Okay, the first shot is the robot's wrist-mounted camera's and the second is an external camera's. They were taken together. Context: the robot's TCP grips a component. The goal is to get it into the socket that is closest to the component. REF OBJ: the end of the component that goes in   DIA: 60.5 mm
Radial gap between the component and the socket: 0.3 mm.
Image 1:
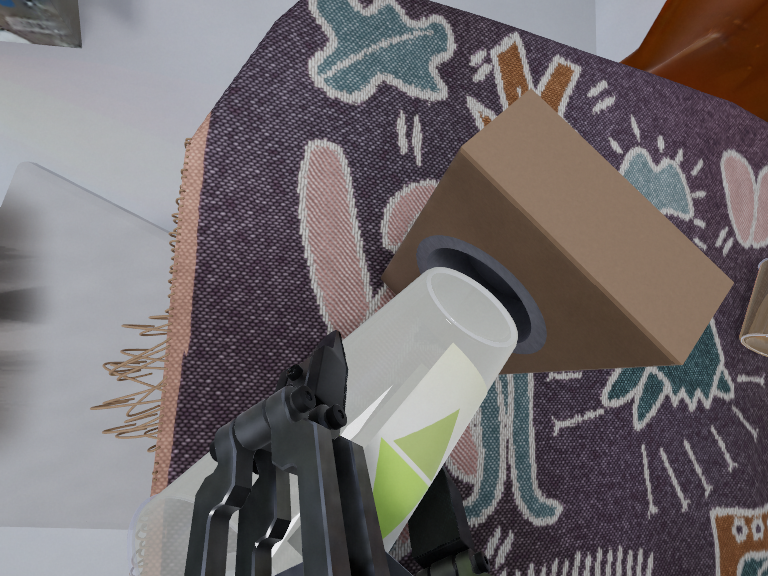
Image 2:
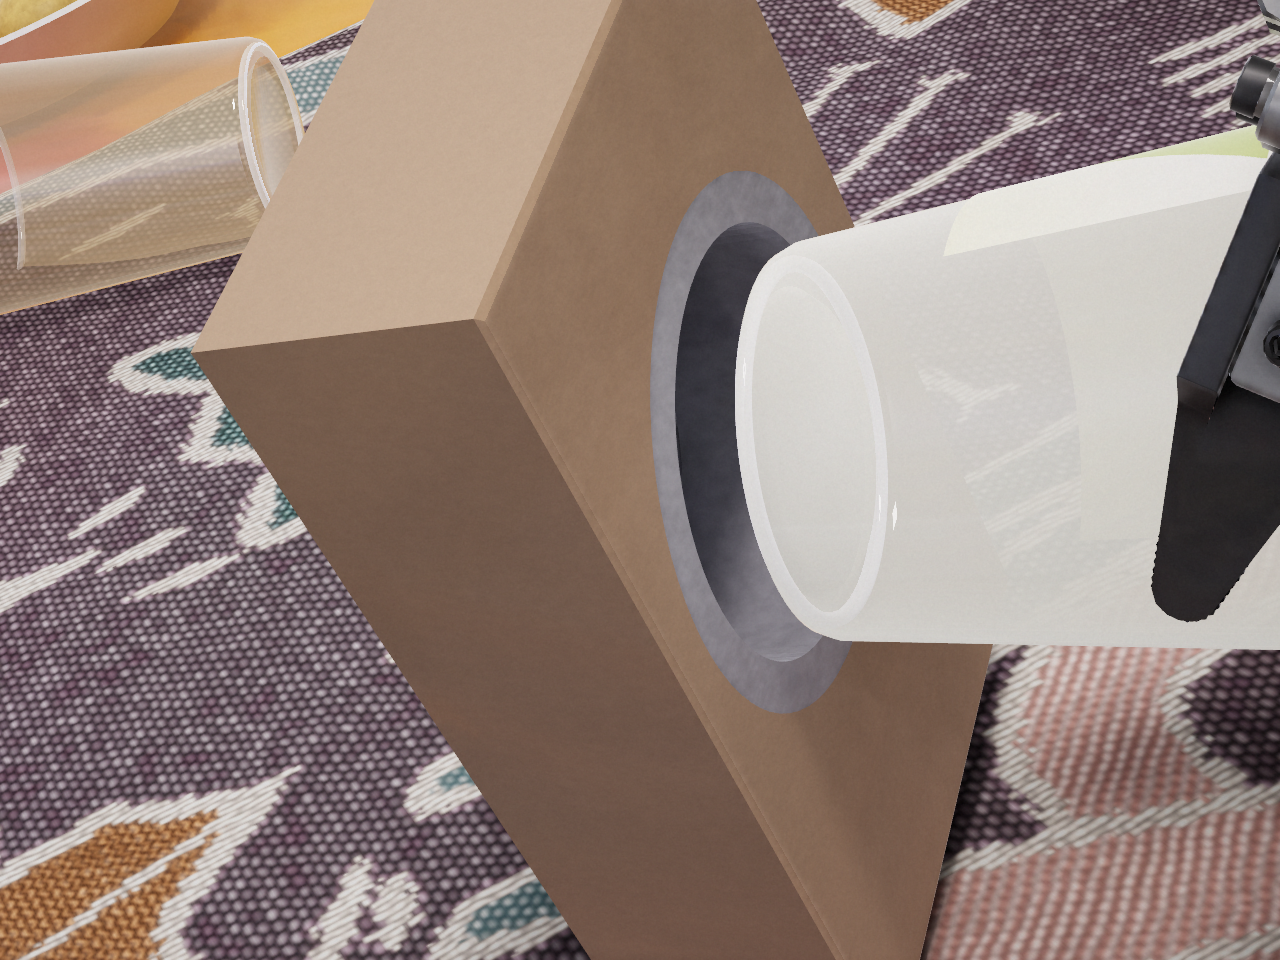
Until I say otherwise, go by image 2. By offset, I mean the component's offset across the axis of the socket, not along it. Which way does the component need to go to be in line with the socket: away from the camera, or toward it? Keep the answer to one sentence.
It needs to go toward the camera.
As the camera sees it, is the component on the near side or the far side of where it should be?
the far side
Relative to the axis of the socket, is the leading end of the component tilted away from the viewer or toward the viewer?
toward
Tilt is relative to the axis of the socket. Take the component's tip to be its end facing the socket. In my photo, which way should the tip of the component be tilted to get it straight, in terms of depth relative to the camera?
Away from the camera
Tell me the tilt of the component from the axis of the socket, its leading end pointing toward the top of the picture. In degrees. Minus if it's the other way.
-2.1
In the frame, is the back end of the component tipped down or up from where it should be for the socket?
up
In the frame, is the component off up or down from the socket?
down
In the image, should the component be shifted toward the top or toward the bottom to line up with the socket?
Toward the top
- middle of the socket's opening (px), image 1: (474, 297)
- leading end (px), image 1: (468, 304)
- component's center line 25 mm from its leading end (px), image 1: (437, 341)
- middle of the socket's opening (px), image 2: (772, 441)
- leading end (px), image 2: (802, 449)
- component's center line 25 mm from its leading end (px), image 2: (973, 427)
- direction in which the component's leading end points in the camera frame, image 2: [-0.90, 0.12, 0.41]
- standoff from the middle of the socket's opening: 3.3 mm
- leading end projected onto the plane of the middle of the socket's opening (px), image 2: (780, 451)
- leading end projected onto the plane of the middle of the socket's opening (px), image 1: (472, 300)
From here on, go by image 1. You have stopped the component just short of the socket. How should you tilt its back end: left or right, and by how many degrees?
Left, 3.0°
